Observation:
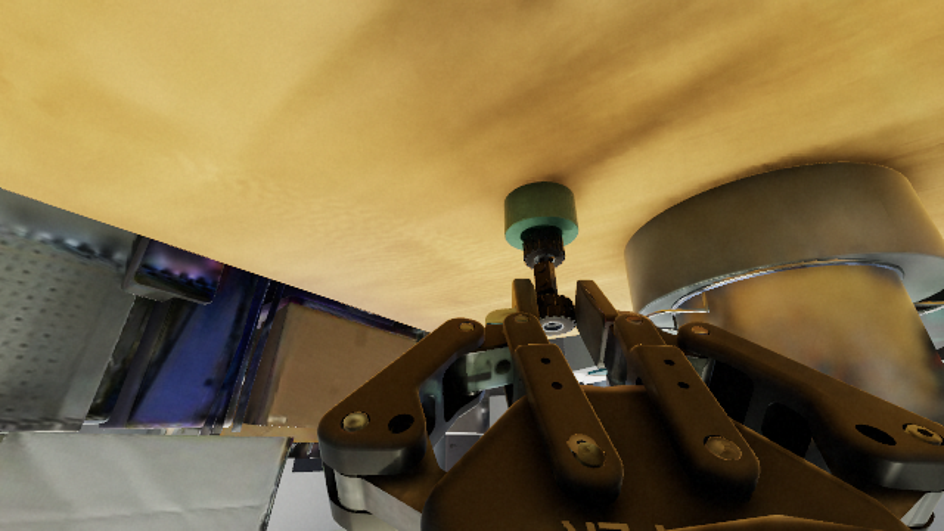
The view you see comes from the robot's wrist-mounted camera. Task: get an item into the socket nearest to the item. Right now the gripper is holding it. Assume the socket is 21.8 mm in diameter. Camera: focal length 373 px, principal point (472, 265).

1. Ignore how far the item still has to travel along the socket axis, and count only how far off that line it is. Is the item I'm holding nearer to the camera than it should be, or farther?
It's farther than it should be.
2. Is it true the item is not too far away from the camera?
No
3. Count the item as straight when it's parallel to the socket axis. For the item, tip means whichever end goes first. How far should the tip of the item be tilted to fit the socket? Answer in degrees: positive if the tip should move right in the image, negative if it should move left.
+2°
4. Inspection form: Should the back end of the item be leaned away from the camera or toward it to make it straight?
The back end should be leaned 11° away from the camera.
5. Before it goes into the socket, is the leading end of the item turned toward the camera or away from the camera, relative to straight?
away
